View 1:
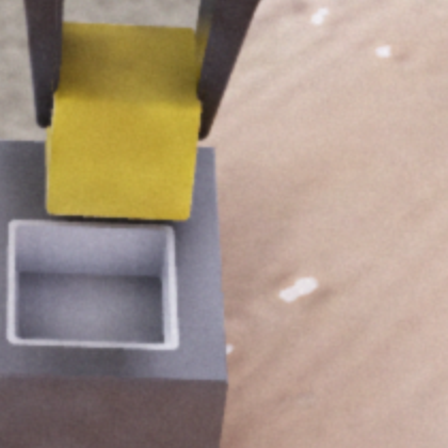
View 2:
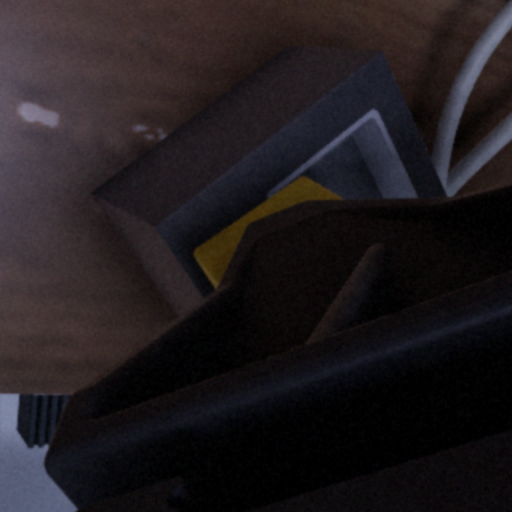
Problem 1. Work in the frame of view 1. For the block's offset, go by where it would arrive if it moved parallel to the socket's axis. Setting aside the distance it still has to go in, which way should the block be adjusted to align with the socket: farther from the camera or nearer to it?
Nearer
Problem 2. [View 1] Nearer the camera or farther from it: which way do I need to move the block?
Nearer the camera.
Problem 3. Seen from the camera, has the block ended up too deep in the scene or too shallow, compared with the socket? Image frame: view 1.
Too deep
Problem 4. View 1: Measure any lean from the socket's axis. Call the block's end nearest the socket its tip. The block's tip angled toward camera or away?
toward
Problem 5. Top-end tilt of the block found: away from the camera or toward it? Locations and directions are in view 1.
The top end is tilted 9.1° away from the camera.
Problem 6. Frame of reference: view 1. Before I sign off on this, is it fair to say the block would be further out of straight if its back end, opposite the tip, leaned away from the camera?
Yes
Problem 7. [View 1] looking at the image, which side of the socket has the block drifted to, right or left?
right
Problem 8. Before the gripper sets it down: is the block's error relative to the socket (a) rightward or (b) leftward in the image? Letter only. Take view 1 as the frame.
a
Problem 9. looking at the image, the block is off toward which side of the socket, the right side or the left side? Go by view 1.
the right side
